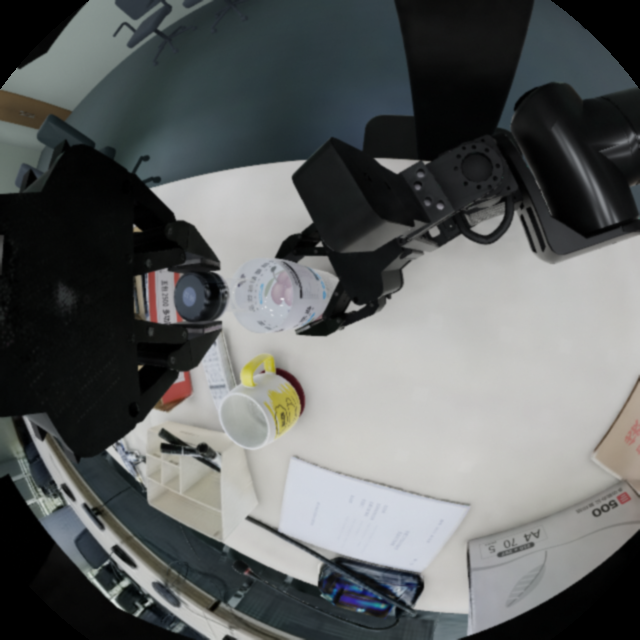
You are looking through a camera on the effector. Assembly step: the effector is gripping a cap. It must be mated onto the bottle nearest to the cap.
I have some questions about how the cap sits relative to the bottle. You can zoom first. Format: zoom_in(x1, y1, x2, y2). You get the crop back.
zoom_in(160, 240, 260, 340)
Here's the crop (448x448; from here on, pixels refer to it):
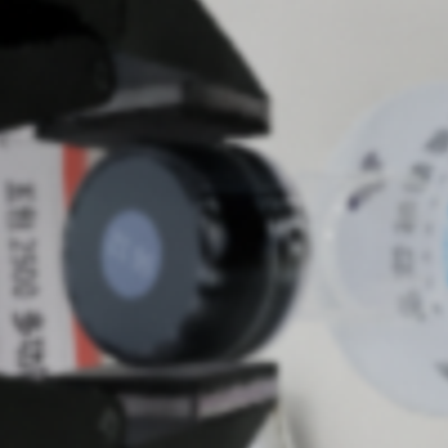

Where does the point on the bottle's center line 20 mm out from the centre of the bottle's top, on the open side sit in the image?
[233, 246]

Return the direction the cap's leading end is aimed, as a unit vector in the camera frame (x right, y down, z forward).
[0.29, -0.08, 0.95]

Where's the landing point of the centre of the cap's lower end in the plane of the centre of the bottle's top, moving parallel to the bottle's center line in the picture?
[324, 251]

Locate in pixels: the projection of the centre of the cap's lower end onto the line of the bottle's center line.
[218, 246]

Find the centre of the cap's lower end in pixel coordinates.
[226, 252]

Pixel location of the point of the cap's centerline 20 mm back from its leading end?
[132, 253]

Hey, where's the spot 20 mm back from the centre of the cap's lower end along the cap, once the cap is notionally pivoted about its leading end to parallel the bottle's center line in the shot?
[126, 253]

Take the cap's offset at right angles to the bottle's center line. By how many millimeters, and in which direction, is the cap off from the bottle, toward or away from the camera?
2 mm toward the camera

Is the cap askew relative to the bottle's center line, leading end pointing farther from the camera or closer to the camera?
Farther

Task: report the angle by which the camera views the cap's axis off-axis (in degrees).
40°

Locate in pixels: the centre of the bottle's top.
[316, 246]

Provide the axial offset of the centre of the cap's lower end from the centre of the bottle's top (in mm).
23 mm

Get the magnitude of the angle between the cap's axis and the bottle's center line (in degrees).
3°
